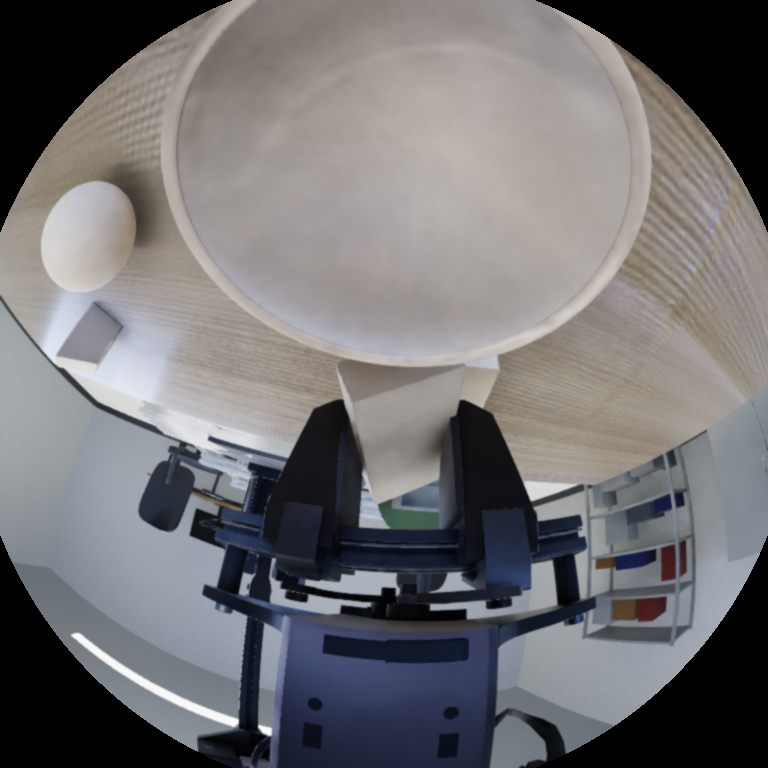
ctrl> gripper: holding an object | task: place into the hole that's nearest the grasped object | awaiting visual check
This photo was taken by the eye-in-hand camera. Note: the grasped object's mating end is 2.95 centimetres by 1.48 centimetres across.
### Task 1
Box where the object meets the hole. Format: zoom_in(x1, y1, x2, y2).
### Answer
zoom_in(260, 360, 510, 610)
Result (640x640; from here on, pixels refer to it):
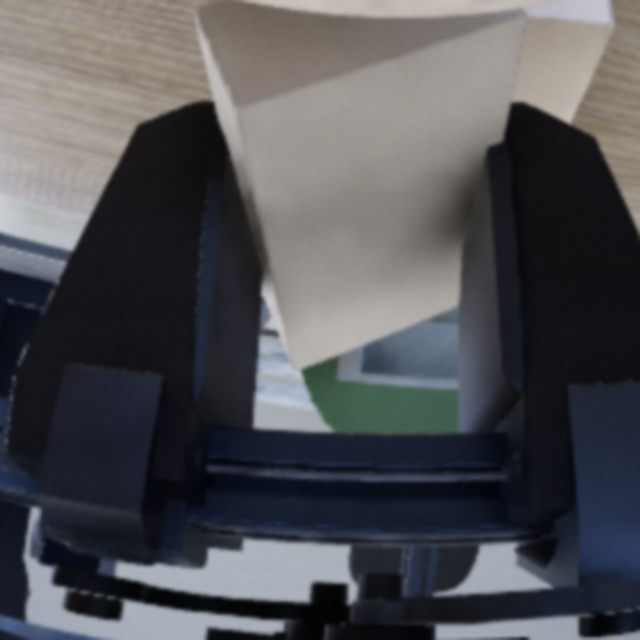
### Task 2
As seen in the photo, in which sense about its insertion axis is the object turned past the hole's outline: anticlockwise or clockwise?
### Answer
anticlockwise
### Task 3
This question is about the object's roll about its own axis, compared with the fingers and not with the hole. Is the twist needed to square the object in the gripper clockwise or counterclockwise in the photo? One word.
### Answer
clockwise
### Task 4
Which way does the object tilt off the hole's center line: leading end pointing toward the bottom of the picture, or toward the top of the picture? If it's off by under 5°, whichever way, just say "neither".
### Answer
down
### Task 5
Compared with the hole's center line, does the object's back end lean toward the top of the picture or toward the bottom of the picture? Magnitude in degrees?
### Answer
up, 12°
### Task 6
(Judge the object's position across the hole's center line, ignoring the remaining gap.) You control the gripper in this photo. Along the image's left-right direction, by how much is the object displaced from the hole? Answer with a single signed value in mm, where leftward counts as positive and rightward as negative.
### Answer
+13.7 mm
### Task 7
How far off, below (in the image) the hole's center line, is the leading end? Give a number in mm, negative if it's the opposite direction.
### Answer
0.3
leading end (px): [364, 299]
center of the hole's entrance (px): [435, 339]
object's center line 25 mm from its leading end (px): [362, 214]
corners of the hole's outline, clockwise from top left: [364, 296], [512, 305], [508, 382], [356, 372]
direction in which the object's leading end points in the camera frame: [0.06, 0.71, 0.70]
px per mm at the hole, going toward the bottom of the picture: 4.7
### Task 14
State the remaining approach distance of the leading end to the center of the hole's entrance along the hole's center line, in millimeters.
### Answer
Can't tell exactly from nearly end-on: probably 24 to 40 mm. A side view would help.
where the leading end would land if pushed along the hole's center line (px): [369, 344]
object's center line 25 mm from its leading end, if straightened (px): [358, 249]
